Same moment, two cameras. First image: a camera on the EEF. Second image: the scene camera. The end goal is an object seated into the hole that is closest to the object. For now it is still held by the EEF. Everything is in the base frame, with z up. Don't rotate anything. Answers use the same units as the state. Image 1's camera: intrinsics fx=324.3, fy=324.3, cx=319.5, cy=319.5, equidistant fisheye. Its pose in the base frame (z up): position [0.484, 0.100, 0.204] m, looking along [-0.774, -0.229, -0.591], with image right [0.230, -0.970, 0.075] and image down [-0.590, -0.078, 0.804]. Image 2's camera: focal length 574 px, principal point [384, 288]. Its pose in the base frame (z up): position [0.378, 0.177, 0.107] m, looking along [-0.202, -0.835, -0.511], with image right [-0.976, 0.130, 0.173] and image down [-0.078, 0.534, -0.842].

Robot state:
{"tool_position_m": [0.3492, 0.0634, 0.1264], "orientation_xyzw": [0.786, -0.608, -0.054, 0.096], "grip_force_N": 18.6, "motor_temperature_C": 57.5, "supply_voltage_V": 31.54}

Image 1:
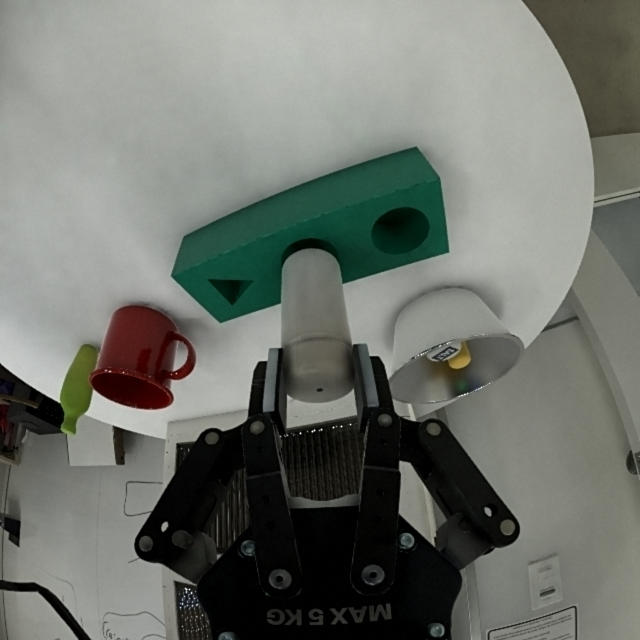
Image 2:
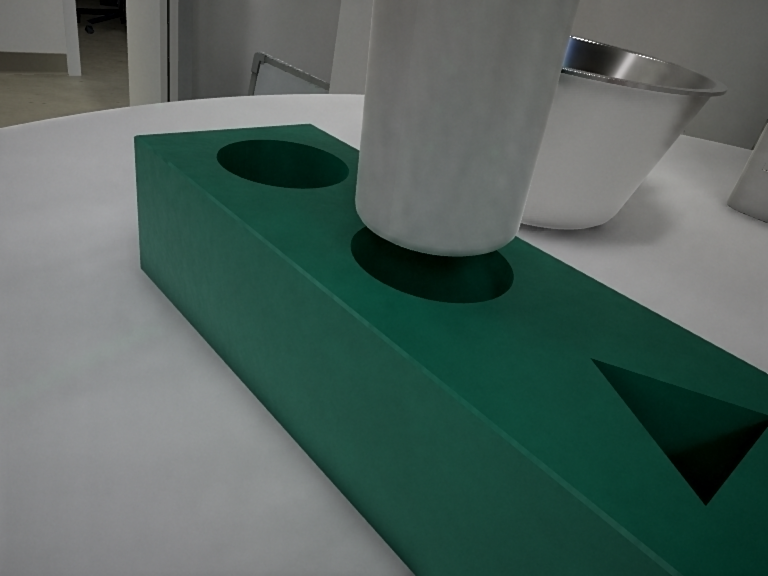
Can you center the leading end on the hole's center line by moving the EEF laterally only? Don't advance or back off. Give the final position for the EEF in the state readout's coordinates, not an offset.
[0.3476, 0.0629, 0.1264]

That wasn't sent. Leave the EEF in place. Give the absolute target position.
[0.3492, 0.0634, 0.1264]

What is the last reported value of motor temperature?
57.5 C
